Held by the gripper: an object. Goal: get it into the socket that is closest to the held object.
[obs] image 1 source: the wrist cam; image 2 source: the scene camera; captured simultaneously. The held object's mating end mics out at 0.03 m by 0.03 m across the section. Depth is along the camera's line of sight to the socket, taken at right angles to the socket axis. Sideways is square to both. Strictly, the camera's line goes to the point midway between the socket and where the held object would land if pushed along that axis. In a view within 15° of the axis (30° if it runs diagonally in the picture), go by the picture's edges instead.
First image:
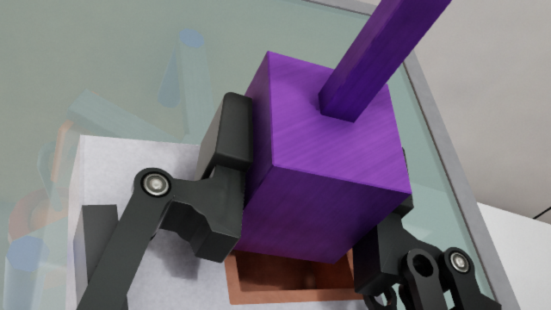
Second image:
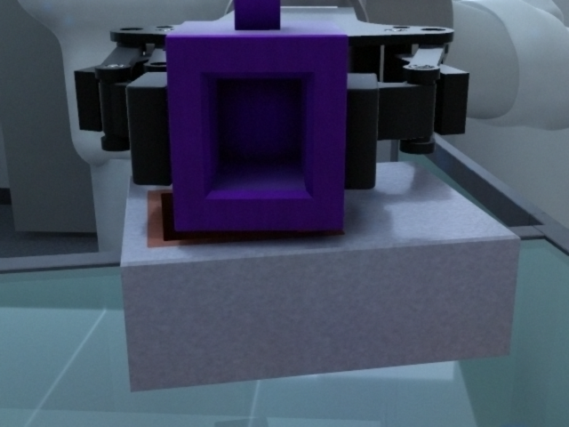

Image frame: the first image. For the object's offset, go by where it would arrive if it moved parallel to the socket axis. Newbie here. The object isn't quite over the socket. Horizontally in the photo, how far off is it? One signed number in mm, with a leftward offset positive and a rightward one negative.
+7.4 mm

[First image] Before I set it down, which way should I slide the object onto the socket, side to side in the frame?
Right

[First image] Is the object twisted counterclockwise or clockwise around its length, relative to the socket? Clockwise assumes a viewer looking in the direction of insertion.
clockwise

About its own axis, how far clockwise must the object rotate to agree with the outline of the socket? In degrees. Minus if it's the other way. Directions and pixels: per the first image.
-9

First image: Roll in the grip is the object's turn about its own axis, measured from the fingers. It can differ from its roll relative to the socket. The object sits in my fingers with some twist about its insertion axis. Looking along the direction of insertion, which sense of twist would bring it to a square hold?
Clockwise

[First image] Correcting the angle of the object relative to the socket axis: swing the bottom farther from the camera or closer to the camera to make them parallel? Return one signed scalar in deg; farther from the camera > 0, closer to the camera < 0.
0

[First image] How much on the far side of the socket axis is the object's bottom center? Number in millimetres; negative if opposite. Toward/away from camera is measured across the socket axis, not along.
+2.0

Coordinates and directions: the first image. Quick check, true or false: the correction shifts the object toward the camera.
True
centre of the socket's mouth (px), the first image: [288, 231]
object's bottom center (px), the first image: [275, 201]
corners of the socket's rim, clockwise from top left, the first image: [223, 176], [327, 182], [355, 288], [240, 291]
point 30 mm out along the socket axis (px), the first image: [346, 166]
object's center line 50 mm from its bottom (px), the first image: [378, 65]
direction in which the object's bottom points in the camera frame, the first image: [-0.38, 0.56, 0.73]
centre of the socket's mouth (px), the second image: [237, 210]
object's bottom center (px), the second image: [260, 204]
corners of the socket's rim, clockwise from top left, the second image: [160, 193], [296, 185], [326, 230], [163, 241]
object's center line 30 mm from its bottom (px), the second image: [258, 49]
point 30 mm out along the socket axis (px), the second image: [233, 62]
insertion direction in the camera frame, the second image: [0.01, 0.95, 0.32]
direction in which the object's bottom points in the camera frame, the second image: [0.00, 0.95, 0.32]
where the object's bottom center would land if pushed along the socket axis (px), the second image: [260, 219]
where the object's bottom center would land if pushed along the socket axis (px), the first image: [270, 207]

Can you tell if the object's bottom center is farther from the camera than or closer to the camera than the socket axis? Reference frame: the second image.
closer

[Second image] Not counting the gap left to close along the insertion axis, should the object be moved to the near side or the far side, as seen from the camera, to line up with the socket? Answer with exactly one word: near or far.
far
